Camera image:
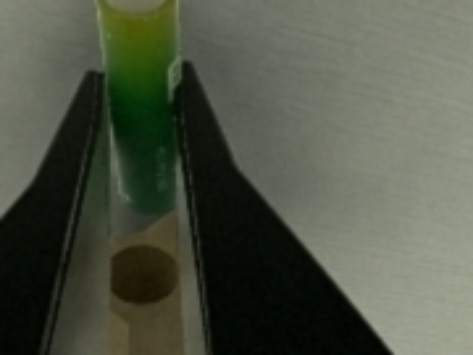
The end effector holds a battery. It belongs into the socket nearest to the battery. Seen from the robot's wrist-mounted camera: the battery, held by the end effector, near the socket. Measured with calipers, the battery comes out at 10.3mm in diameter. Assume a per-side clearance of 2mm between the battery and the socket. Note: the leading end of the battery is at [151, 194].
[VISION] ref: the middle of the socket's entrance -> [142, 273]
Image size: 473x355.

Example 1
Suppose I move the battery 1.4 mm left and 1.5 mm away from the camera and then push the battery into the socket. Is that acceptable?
Not yet. Swing the battery's rear end 3 degrees right and 9 degrees away from the camera, pivoting on its leading end. Then make that move, and slide it straight in.
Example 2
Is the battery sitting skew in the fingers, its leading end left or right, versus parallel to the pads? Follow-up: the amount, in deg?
0 degrees
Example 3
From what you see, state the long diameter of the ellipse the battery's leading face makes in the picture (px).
59 px
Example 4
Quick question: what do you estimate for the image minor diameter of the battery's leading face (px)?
49 px
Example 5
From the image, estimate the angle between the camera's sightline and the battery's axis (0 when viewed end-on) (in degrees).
34 degrees
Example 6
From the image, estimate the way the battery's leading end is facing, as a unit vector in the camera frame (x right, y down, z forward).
[0.12, 0.59, 0.80]
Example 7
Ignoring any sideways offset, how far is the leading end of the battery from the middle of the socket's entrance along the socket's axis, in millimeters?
23.3 mm
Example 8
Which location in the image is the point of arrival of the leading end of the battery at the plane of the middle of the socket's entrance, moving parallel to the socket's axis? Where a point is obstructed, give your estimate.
[149, 280]
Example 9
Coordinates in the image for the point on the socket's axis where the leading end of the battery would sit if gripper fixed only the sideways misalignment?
[142, 188]
